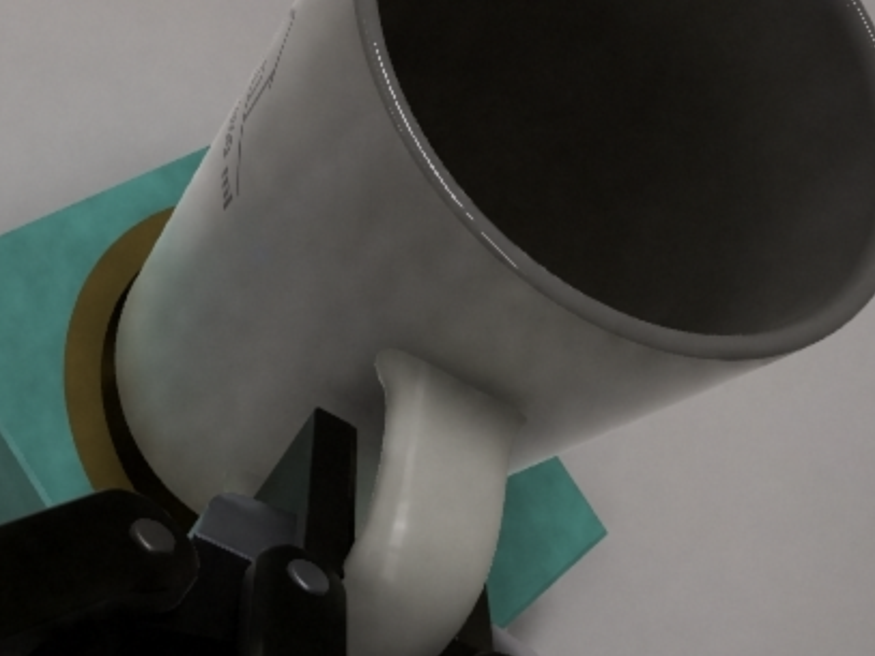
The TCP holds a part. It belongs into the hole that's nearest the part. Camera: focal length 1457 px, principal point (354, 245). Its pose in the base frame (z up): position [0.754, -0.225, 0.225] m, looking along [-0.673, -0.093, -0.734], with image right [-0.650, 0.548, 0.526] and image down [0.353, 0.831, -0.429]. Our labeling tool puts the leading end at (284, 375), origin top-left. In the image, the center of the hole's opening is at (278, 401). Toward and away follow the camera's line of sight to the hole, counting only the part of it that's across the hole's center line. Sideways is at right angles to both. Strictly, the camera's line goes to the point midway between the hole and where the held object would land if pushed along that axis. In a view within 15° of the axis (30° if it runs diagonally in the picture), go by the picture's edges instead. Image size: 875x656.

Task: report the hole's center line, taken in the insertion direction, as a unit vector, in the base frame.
[0.00, 0.00, -1.00]

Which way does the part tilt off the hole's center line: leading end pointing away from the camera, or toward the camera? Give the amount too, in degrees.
Away, 8°

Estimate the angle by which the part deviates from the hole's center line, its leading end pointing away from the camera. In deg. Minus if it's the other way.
+8

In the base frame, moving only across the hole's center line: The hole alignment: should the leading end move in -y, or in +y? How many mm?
+y, 3.4 mm

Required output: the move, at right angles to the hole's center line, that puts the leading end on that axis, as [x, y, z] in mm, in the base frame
[-1.2, 3.4, 0.0]

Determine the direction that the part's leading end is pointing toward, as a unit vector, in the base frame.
[-0.14, 0.03, -0.99]

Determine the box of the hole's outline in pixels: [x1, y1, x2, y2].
[101, 230, 435, 590]

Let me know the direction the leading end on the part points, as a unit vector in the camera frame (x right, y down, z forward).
[-0.41, 0.40, 0.82]

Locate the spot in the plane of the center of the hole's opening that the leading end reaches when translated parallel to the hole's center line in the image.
(265, 389)
